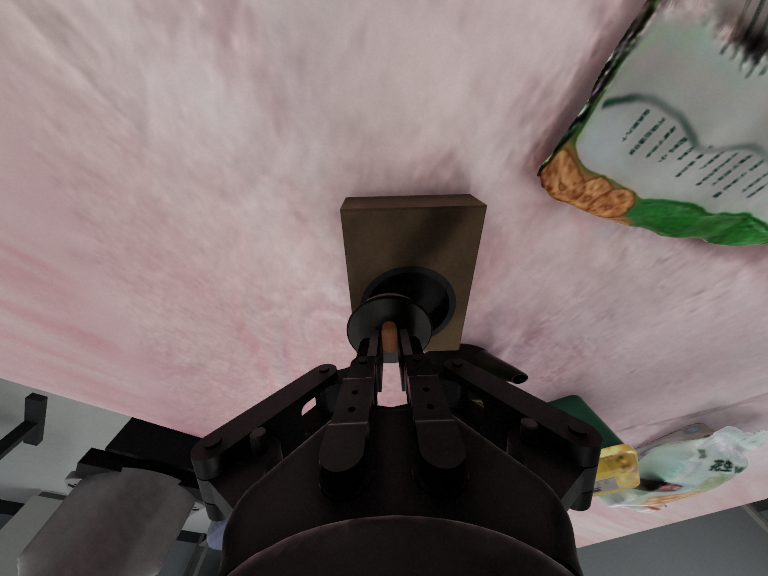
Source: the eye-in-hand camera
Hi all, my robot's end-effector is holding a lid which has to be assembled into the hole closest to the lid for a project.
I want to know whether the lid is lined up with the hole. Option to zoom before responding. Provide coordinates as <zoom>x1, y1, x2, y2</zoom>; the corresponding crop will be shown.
<zoom>300, 230, 480, 410</zoom>
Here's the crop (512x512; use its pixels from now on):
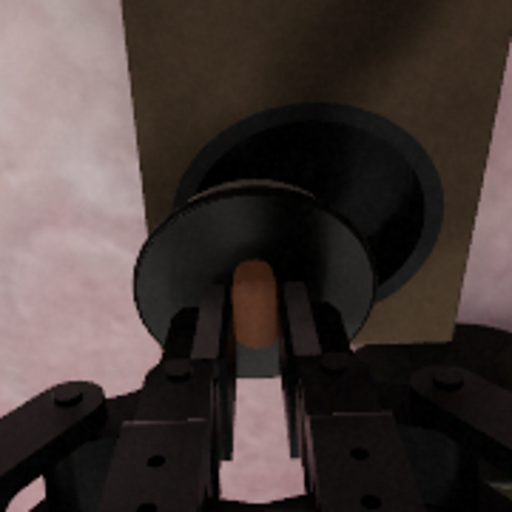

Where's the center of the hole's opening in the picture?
(307, 223)

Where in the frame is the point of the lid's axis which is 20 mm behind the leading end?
(255, 312)

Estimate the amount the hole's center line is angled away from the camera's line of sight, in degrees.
37°

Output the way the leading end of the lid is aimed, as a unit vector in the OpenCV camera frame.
[-0.01, -0.50, 0.86]

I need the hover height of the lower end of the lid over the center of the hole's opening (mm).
3 mm

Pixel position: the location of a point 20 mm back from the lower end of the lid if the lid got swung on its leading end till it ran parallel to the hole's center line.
(256, 314)

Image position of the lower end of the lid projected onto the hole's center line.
(309, 232)

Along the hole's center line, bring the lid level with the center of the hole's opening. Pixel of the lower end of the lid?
(252, 250)

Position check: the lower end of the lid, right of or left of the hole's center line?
left

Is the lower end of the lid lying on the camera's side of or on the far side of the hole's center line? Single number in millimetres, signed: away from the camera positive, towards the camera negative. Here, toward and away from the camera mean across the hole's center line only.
7

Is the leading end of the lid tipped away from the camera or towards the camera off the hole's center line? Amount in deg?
away, 2°
